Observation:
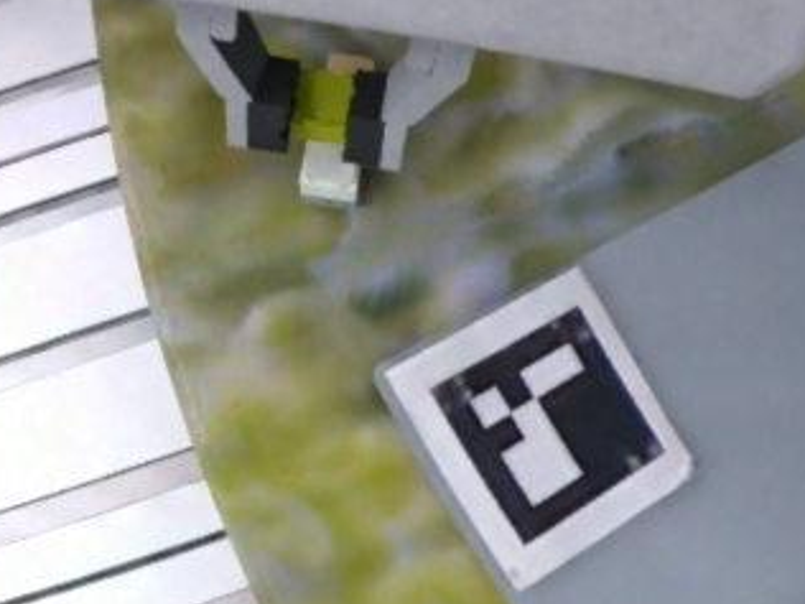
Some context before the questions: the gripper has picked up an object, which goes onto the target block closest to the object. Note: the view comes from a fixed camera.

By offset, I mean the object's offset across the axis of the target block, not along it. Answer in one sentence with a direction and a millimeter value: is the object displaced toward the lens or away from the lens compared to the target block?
It is displaced 3.4 mm away from the lens.
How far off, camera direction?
3.4 mm too far from the camera.
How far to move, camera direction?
3.4 mm toward the camera.
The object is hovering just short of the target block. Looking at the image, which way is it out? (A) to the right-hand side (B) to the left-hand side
B
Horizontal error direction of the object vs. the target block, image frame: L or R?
L
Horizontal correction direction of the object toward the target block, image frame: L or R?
R
